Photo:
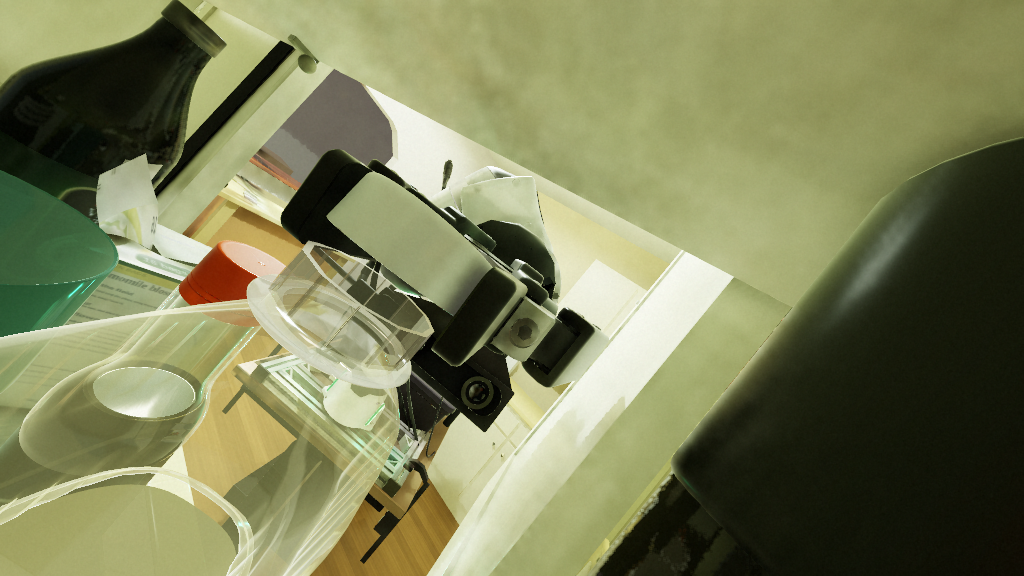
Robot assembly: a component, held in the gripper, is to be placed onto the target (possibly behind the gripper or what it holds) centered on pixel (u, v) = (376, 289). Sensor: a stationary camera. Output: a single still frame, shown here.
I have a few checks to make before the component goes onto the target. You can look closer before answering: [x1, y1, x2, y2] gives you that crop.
[270, 130, 540, 400]
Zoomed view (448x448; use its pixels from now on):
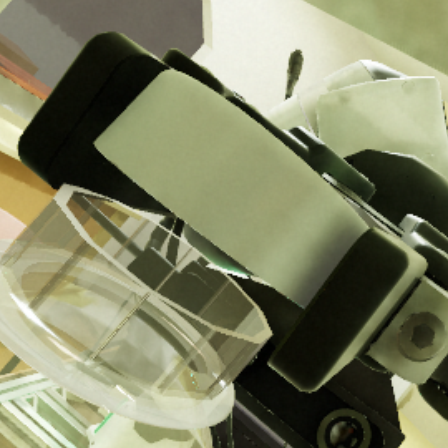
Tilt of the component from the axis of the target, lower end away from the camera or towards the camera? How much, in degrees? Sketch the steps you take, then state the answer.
If it were straight, the component would be seen about 81° from end-on
It's seen about 87° from end-on
Its back end leans 87 - 81 = 6° away from the camera, so its lower end points towards the camera
Final answer: Towards, 6°
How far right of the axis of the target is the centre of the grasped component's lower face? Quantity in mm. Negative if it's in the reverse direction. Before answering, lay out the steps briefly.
Lower end at [221, 239], target at [176, 264]
Gap along the axis ≈ 6.6 mm
Pushed straight on, it lands at [191, 273]
Its miss has a component of 18.2 px right
Scale that way ≈ 7.21 px/mm
Offset = 18.2 / 7.21 = 2.5 mm
Final answer: 2.5
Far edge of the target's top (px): [193, 246]
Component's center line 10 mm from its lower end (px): [265, 188]
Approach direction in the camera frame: [-0.65, 0.76, -0.03]
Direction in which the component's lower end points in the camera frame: [-0.61, 0.78, -0.14]
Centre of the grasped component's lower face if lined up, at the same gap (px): [206, 229]
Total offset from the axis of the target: 2.7 mm
